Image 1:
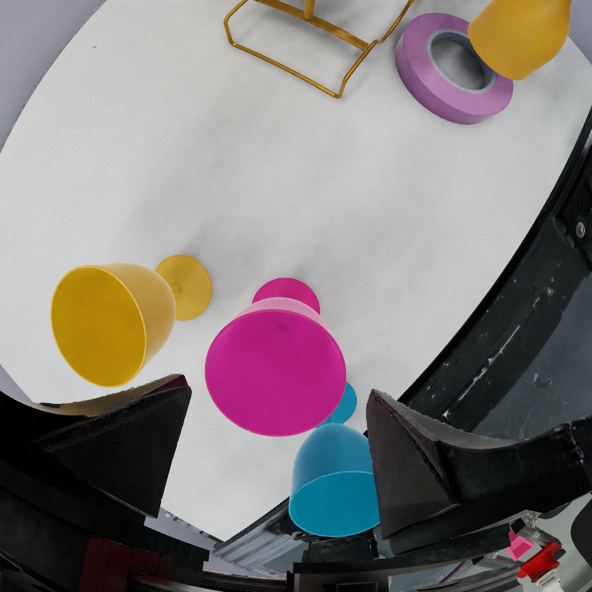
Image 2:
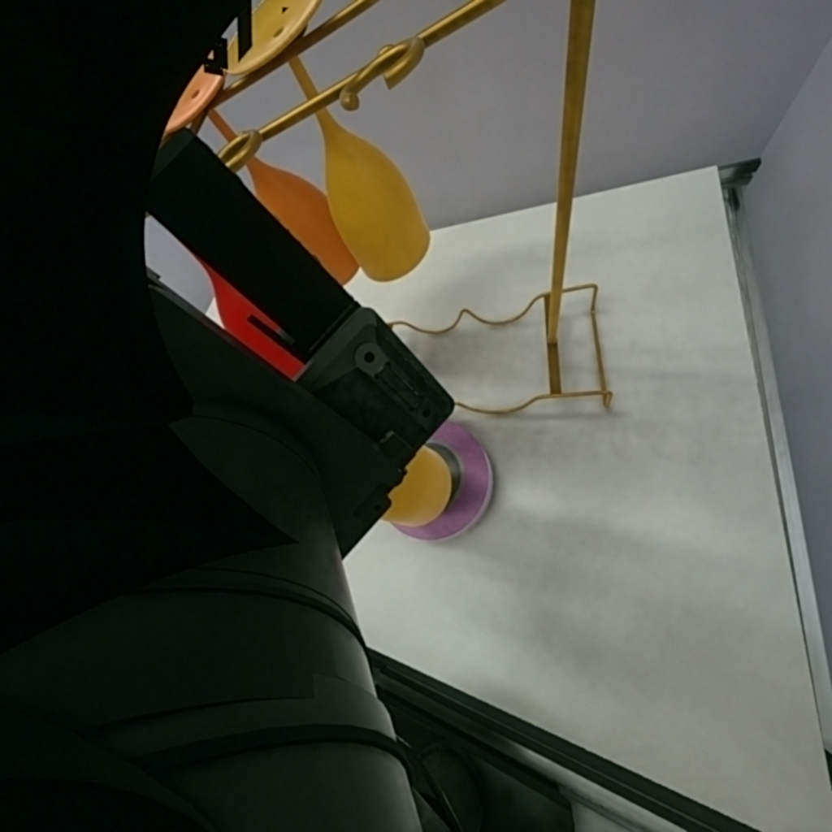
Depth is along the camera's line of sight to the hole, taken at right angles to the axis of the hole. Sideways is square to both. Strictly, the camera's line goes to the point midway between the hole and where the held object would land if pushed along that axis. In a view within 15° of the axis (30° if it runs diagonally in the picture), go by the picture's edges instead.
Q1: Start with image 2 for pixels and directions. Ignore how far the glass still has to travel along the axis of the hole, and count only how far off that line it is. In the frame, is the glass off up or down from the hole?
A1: down
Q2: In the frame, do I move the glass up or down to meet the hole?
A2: up
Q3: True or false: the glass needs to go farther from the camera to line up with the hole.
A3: True
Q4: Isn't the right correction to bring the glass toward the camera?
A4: No
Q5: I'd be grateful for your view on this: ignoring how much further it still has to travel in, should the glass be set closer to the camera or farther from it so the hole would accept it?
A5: farther
